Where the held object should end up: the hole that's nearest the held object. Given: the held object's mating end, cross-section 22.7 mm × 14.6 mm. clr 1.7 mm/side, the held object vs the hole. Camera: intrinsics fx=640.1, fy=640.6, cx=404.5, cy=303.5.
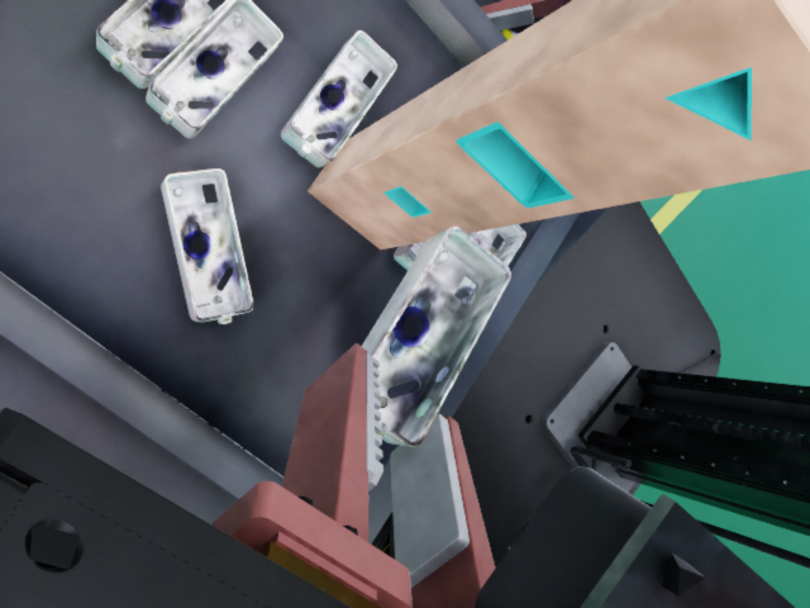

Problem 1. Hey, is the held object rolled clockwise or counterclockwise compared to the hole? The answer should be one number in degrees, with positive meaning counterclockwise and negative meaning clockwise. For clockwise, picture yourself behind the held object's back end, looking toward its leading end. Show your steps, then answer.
Across its leading end, its midline runs from (446, 228) to (499, 270)
Matched to the hole, that would run from (449, 227) to (497, 271)
So it's rolled about 7° counterclockwise
Answer: 7
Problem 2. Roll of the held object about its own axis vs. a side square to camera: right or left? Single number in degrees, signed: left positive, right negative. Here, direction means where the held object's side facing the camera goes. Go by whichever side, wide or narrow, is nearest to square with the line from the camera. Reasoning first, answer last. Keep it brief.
Across its leading end, its midline runs from (446, 228) to (499, 270)
Square to the camera, that would run from (442, 232) to (504, 267)
So it's rolled about 19° right
Answer: -19
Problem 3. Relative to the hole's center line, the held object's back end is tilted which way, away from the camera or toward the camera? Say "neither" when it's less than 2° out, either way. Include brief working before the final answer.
If it were straight, the held object would be seen about 68° from end-on
It's seen about 63° from end-on
Its back end leans 68 - 63 = 5° toward the camera, so its leading end points away from the camera
Answer: toward
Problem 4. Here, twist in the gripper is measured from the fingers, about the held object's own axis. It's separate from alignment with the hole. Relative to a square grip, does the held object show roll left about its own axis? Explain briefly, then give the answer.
Across its leading end, its midline runs from (446, 228) to (499, 270)
Square in the fingers, that would run from (449, 227) to (497, 271)
So it's rolled about 7° left
Answer: yes
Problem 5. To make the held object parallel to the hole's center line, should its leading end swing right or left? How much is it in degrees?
0°
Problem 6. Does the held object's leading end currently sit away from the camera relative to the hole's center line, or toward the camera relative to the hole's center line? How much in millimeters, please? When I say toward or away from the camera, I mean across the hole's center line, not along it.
away, 14.1 mm
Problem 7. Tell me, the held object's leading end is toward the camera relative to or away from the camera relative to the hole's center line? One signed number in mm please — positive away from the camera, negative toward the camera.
14.1
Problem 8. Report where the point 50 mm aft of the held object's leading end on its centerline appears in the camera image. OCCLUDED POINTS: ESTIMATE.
(385, 400)
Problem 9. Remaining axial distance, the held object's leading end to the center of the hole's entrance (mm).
20.2 mm
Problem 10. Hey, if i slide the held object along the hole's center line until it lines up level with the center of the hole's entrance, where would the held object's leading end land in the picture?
(506, 193)
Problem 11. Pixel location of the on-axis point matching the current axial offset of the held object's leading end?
(477, 228)
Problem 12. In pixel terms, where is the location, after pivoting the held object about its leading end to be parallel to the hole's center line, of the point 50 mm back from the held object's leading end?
(382, 402)
